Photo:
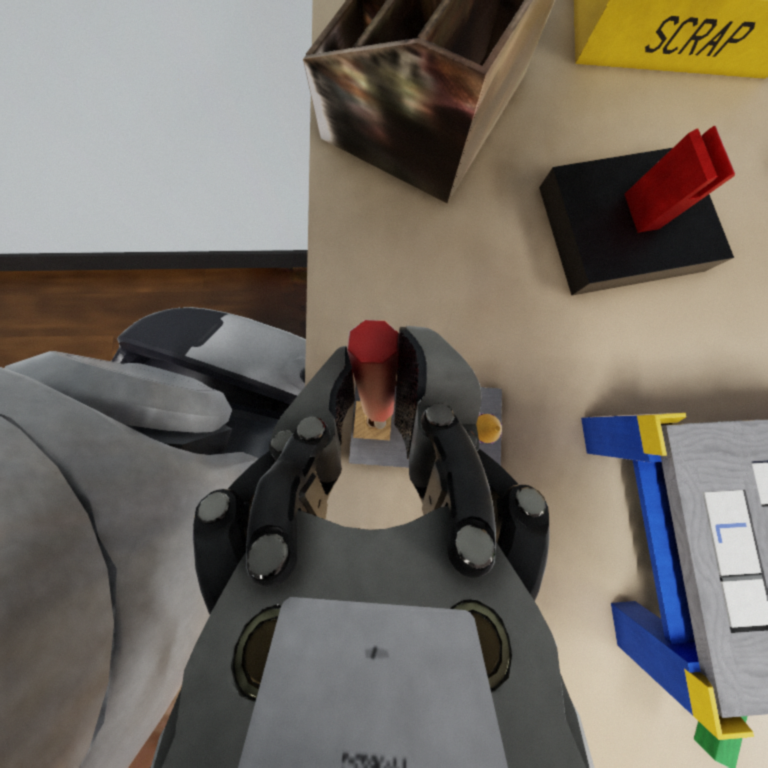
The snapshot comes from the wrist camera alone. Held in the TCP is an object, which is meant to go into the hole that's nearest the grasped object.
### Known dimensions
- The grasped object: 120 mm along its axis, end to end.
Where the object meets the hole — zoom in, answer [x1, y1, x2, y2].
[340, 380, 440, 480]
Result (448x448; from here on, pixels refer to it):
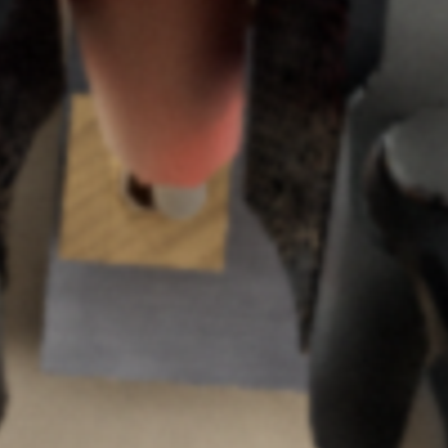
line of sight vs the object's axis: 14°
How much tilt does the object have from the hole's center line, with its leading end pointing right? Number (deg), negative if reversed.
+1
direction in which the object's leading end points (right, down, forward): [0.01, 0.37, 0.93]
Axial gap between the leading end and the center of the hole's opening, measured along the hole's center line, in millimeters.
Hard to tell when looking along the axis: about 3 to 28 mm. A look from the side would settle it.
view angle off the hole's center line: 2°
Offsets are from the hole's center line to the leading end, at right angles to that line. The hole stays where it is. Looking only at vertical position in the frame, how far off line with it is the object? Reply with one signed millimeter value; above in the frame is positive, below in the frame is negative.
-2.5 mm
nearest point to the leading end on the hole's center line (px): (143, 179)
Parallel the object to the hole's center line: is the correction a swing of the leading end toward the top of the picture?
yes
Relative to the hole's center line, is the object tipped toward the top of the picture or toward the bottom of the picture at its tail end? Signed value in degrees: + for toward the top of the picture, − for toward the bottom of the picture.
+14
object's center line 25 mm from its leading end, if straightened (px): (179, 194)
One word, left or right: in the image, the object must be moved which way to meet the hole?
left
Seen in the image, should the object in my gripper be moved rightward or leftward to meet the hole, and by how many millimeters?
Leftward, 5.9 mm
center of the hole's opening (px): (147, 181)
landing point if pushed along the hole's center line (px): (179, 195)
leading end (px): (179, 195)
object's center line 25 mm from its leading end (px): (176, 153)
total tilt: 14°
